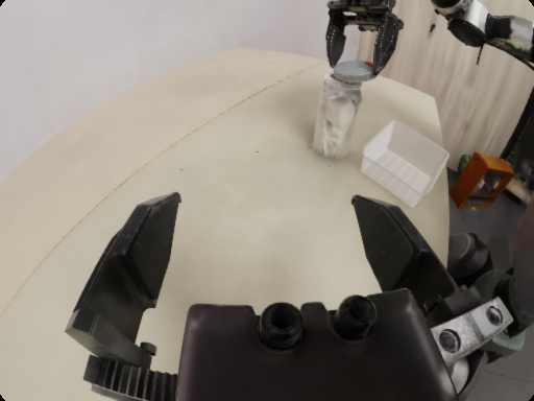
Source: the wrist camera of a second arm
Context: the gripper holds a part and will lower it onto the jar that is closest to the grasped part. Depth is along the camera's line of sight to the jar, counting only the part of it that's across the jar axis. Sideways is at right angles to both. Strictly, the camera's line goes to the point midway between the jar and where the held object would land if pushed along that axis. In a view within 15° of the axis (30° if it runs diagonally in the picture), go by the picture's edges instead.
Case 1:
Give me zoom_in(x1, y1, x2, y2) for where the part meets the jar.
zoom_in(300, 20, 410, 130)
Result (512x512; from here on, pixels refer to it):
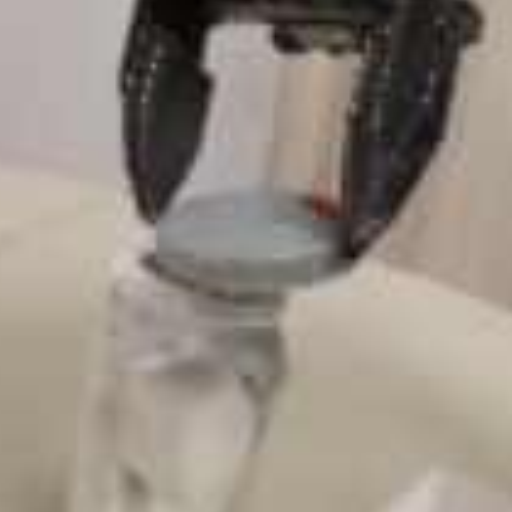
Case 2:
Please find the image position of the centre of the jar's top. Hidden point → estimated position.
(202, 269)
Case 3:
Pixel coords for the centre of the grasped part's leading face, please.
(259, 252)
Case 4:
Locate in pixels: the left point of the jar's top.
(118, 252)
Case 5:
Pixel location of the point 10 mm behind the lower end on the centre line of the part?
(255, 215)
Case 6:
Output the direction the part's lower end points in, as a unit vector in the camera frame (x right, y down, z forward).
[0.29, 0.60, 0.74]
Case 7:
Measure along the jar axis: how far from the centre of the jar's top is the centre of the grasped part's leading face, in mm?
11 mm
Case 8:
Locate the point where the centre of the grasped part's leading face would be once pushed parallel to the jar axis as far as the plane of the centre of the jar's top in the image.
(252, 290)
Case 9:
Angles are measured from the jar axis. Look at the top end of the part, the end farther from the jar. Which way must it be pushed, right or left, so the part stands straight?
Right
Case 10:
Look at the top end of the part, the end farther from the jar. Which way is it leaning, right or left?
Left
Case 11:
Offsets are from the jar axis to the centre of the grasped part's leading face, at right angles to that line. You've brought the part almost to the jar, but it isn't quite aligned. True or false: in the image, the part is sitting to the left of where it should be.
False
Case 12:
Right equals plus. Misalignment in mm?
13 mm
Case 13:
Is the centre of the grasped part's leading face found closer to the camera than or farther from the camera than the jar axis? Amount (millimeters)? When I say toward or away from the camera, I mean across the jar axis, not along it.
Unclear from this view: somewhere between 23 mm closer and 3 mm closer. A closer look or another angle would help.
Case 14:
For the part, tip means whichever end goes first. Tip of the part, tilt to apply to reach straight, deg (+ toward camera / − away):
8.5°
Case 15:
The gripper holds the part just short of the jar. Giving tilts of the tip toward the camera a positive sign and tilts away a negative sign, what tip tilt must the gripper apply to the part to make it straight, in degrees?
+8.5°
